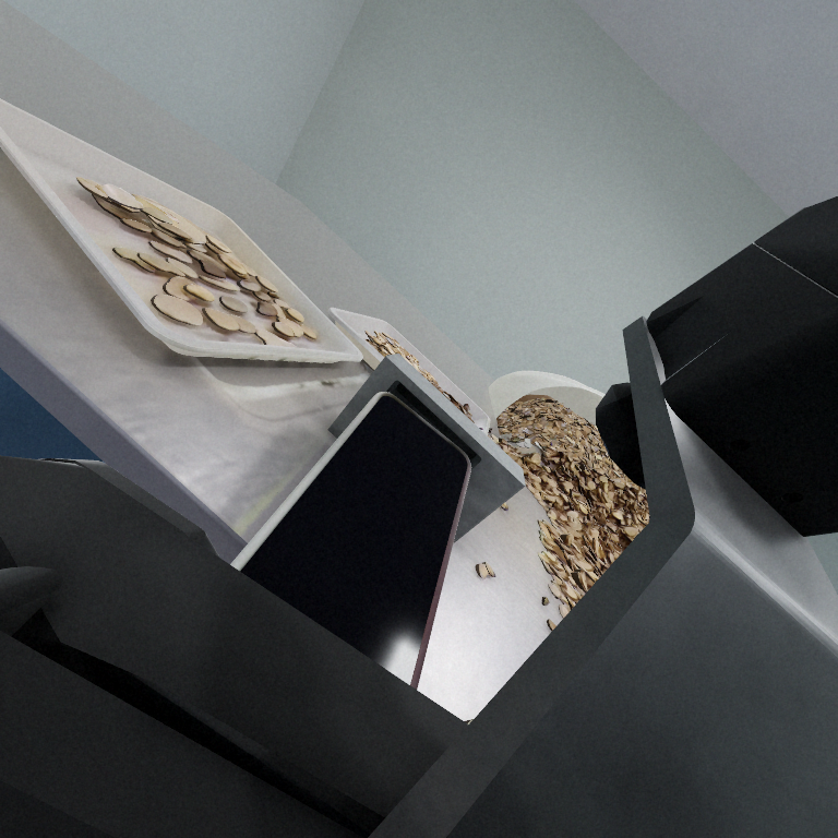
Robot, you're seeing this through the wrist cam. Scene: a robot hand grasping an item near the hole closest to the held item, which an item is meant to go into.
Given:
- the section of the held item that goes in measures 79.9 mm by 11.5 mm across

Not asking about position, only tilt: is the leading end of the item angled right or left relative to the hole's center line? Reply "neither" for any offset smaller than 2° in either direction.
right

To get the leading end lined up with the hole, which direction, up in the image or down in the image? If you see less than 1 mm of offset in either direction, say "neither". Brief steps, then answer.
Leading end at (426, 427), hole at (432, 426)
Gap along the axis ≈ 10.8 mm
Pushed straight in, it lands at (429, 423)
Its miss has a component of 2.6 px up in the image
Scale that way ≈ 1.35 px/mm
Offset = 2.6 / 1.35 = 1.9 mm
Answer: down

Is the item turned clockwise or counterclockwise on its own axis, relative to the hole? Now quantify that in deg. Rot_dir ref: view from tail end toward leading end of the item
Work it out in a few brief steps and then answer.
Across its leading end, its midline runs from (386, 395) to (463, 457)
Matched to the hole, that would run from (386, 395) to (464, 457)
So it's rolled about 1° clockwise
Answer: 1° clockwise

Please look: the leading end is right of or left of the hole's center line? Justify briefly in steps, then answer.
Leading end at (426, 427), hole at (432, 426)
Gap along the axis ≈ 10.8 mm
Pushed straight in, it lands at (429, 423)
Its miss has a component of 3.4 px left
Scale that way ≈ 1.38 px/mm
Offset = 3.4 / 1.38 = 2.5 mm
Answer: left

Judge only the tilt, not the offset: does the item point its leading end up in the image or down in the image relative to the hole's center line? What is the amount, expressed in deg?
19° up

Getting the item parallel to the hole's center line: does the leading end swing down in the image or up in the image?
down

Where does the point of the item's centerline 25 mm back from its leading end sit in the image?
(414, 450)

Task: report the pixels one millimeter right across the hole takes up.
1.4

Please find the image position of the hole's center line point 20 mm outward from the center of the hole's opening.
(426, 434)

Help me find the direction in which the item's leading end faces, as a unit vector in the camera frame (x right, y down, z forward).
[0.30, -0.55, 0.78]

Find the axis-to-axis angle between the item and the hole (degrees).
19
